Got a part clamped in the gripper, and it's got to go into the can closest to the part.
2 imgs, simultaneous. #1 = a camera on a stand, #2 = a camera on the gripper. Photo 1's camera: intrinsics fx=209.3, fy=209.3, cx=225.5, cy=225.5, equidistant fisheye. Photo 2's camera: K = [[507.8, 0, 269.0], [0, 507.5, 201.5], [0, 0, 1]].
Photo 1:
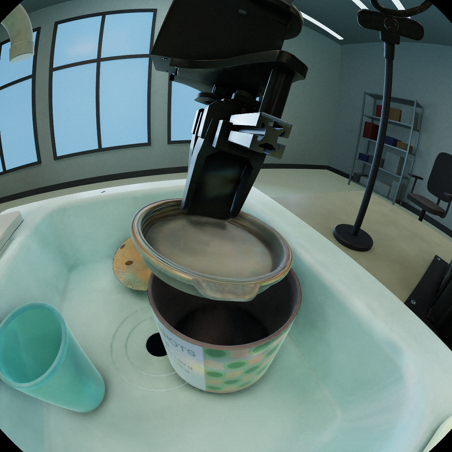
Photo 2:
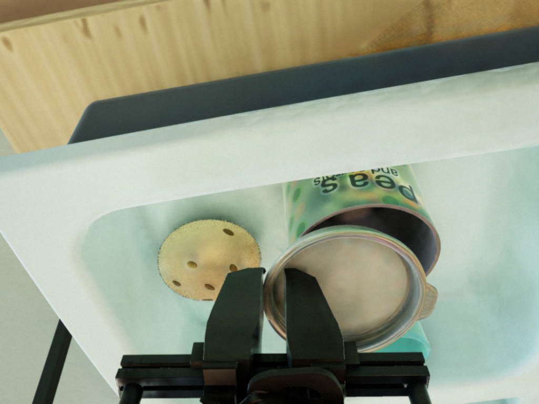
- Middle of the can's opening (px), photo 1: [225, 279]
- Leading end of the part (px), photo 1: [210, 248]
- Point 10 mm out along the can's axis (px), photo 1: [227, 260]
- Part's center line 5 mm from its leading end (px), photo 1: [212, 238]
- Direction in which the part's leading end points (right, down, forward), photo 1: [-0.25, 0.88, 0.41]
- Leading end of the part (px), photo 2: [341, 284]
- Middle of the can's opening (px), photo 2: [364, 260]
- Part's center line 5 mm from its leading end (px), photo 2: [343, 292]
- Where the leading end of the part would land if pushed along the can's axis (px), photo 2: [338, 268]
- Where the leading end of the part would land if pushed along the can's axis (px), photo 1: [210, 264]
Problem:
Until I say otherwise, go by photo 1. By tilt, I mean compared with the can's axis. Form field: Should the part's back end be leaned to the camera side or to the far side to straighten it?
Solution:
The back end should be leaned 5° to the camera side.
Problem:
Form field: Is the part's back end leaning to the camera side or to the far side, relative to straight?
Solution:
The back end leans 5° to the far side.
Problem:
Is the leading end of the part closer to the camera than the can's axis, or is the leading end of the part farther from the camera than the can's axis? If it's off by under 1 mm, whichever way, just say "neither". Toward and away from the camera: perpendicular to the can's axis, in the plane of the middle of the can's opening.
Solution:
Farther
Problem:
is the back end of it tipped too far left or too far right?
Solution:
right
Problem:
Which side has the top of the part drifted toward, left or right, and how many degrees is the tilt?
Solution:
Right, 11°
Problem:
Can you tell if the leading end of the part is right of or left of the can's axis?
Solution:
Left
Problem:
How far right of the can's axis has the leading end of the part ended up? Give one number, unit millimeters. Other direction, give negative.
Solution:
-6.8
